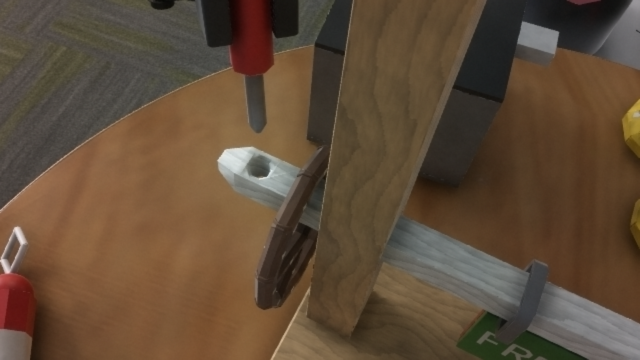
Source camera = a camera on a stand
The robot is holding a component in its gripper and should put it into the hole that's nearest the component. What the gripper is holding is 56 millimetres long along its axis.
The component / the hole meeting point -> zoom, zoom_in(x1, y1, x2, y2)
zoom_in(180, 70, 350, 240)
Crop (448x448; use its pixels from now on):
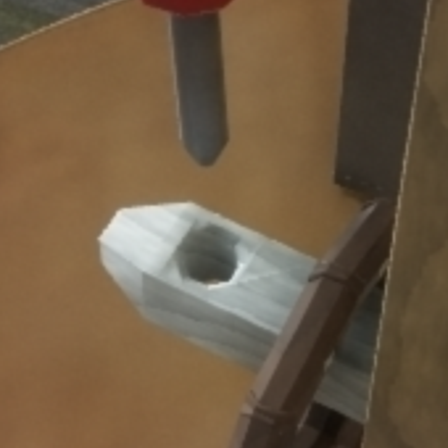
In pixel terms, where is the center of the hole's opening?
(211, 257)
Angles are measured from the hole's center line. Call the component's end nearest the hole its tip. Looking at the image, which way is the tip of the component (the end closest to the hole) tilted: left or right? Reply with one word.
right
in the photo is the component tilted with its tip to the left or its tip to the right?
right
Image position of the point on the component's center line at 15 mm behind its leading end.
(198, 69)
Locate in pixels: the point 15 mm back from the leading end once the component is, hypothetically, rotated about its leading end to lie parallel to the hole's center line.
(204, 92)
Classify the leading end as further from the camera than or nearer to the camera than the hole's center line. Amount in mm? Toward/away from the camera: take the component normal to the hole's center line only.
11.4 mm further
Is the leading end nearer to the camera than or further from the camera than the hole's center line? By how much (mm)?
11.4 mm further
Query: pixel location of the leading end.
(206, 162)
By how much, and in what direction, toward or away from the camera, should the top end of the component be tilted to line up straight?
16° toward the camera
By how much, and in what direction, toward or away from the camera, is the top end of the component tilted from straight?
16° away from the camera
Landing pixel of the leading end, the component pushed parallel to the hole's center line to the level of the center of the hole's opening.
(207, 186)
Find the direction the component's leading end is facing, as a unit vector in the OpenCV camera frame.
[0.00, 0.74, 0.68]
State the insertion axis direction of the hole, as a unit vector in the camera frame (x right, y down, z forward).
[-0.07, 0.52, 0.85]
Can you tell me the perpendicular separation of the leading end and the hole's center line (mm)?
11.4
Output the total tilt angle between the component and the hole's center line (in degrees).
17
